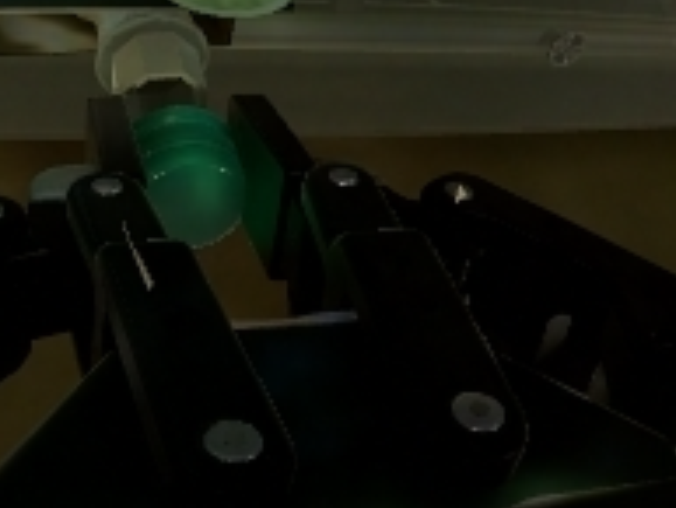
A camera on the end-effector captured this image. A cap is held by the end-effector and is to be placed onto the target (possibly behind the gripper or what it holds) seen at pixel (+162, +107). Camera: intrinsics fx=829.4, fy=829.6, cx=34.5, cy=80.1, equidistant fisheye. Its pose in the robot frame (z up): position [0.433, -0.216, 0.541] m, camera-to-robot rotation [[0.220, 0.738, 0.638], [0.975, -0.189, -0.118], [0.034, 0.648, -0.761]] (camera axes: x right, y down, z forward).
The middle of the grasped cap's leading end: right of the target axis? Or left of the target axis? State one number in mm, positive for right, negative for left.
+0.2
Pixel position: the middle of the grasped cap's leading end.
(173, 151)
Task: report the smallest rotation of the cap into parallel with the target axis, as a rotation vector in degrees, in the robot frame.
[1, 3, 0]
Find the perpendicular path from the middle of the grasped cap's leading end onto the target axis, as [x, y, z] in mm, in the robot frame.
[-4.4, -0.4, 0.0]
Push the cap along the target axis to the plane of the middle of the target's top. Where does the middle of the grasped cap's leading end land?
(166, 121)
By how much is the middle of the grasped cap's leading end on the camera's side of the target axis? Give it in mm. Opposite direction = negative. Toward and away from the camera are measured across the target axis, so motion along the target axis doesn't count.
-4.4
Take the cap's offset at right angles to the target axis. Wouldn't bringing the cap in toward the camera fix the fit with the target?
Yes
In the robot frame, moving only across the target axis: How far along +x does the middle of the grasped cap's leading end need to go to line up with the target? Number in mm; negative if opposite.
-4.4
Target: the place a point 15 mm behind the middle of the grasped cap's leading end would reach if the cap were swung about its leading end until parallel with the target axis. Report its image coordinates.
(184, 206)
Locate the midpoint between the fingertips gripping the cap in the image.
(175, 137)
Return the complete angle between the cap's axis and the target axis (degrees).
3°
